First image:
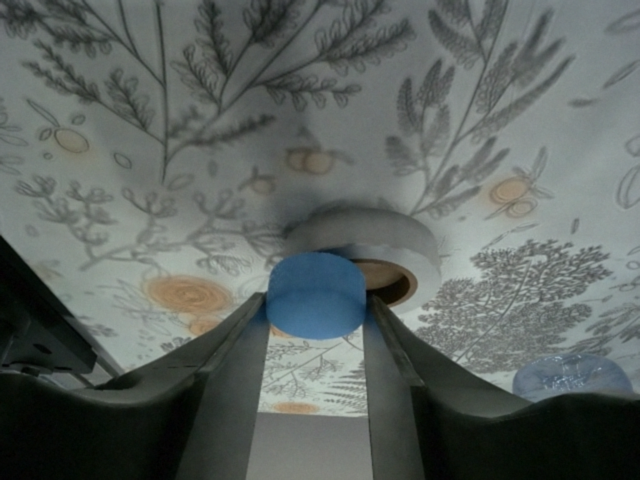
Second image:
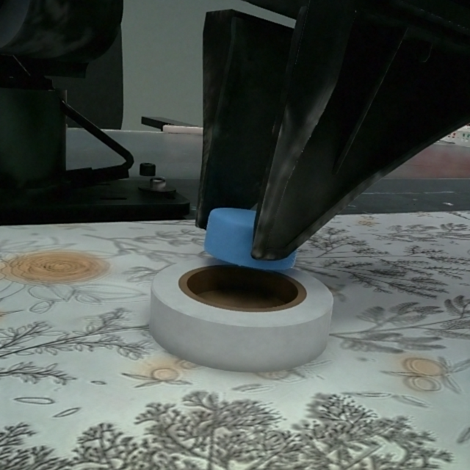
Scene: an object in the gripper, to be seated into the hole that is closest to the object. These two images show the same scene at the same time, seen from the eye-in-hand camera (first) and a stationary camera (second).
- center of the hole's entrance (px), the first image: [360, 288]
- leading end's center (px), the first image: [317, 281]
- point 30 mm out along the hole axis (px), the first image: [362, 369]
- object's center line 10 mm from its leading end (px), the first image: [315, 306]
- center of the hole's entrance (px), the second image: [242, 285]
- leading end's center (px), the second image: [248, 256]
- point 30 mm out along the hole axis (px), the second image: [251, 194]
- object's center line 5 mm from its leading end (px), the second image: [251, 242]
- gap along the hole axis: 4 mm
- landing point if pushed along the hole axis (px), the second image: [247, 266]
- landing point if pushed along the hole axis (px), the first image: [317, 271]
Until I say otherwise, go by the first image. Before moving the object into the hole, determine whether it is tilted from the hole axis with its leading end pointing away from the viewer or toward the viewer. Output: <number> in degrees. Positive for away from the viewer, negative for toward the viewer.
7
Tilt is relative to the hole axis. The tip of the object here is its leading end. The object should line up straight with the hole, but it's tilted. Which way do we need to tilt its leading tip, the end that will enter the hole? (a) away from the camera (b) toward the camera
b
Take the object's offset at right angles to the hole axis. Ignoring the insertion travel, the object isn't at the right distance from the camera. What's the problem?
It's too close to the camera.
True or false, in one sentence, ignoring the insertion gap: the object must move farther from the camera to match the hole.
True, it must move farther from the camera.
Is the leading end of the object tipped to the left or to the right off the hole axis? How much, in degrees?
0°
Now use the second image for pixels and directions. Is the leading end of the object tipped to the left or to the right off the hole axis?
left
